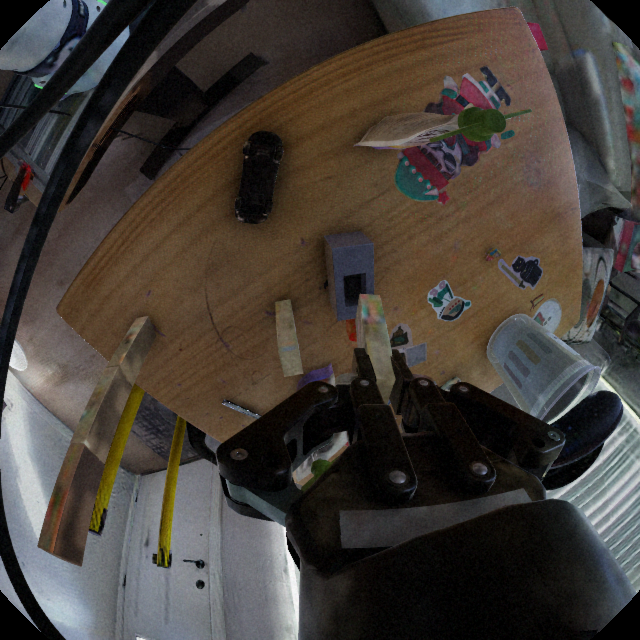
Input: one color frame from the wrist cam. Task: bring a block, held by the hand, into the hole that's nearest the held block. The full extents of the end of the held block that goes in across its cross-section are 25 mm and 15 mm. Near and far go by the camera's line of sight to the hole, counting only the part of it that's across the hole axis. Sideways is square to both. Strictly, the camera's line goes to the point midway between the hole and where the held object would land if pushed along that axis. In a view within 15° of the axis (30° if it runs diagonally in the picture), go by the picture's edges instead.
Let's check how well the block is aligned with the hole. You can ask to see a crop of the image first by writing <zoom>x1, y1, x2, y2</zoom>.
<zoom>280, 210, 490, 420</zoom>
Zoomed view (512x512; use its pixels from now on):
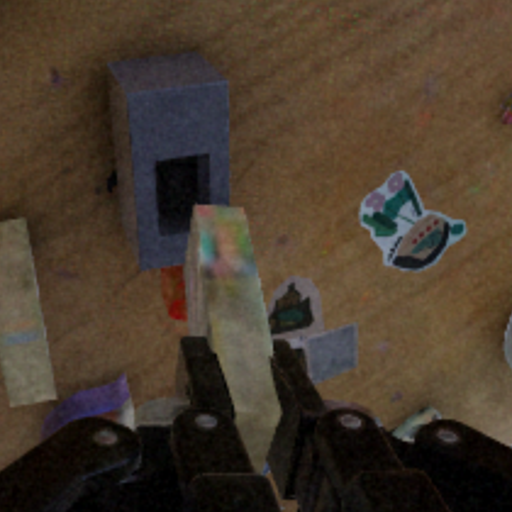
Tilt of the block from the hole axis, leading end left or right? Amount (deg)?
Right, 13 degrees
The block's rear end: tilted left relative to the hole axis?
Yes
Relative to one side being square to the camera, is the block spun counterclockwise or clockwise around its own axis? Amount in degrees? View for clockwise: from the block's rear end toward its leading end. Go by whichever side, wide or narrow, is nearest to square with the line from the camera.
Clockwise, 15 degrees
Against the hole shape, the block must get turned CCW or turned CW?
CCW
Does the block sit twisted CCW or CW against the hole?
It sits twisted 8° CW.
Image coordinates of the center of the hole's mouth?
x=183, y=196
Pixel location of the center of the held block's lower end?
x=212, y=239
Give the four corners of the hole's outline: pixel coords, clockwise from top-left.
x=154, y=161, x=209, y=153, x=211, y=228, x=159, y=237
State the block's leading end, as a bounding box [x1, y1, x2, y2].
[183, 203, 244, 272]
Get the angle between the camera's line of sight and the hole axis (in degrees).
31 degrees
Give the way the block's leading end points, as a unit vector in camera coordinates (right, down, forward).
[0.03, -0.64, 0.77]
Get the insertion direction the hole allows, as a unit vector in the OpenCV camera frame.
[-0.16, -0.53, 0.83]
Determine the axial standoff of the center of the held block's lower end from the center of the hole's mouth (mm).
31 mm
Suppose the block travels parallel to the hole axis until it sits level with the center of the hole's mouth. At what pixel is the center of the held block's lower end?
x=185, y=193
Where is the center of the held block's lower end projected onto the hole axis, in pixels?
x=211, y=242
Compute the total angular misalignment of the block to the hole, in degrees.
13 degrees
